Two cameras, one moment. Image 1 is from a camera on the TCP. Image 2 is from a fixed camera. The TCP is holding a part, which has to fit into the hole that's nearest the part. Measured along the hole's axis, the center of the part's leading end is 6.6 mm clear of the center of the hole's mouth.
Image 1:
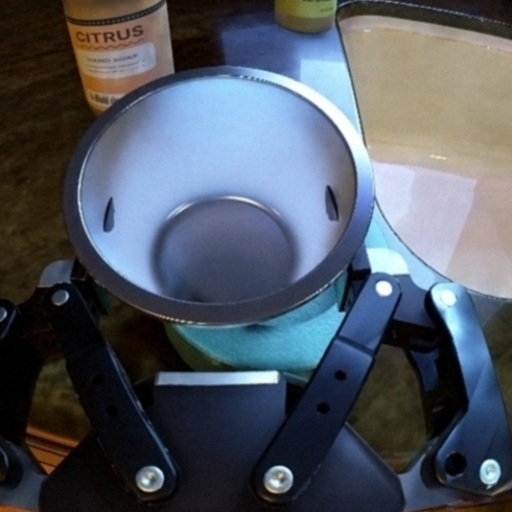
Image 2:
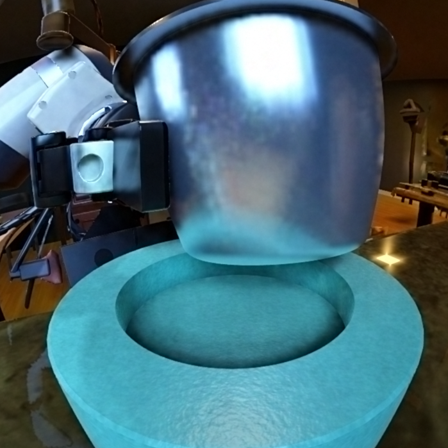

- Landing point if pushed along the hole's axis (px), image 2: (275, 262)
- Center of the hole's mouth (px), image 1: (274, 253)
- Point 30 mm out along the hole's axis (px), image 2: (231, 178)
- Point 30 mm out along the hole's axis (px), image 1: (280, 205)
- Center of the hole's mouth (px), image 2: (234, 285)
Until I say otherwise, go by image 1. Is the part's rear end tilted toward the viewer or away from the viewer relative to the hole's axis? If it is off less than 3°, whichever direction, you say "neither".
Toward
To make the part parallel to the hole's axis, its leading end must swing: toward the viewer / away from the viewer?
Toward
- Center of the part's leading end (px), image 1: (224, 256)
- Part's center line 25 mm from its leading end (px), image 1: (221, 225)
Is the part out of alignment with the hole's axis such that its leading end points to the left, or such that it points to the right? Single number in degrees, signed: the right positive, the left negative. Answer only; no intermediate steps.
1
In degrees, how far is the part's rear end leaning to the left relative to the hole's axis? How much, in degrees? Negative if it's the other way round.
1
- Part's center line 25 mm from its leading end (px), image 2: (269, 167)
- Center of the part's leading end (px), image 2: (276, 243)
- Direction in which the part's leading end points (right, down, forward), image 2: [0.11, 0.96, 0.24]
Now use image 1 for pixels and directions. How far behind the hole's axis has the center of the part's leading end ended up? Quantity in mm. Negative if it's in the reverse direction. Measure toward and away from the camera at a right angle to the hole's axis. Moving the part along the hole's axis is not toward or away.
-7.4
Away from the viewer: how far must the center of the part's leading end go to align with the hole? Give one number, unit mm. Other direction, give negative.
7.4
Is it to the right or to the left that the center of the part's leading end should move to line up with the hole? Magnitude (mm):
20.4 mm right
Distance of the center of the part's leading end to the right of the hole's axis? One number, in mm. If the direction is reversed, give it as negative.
-20.4
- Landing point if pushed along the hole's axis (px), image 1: (224, 265)
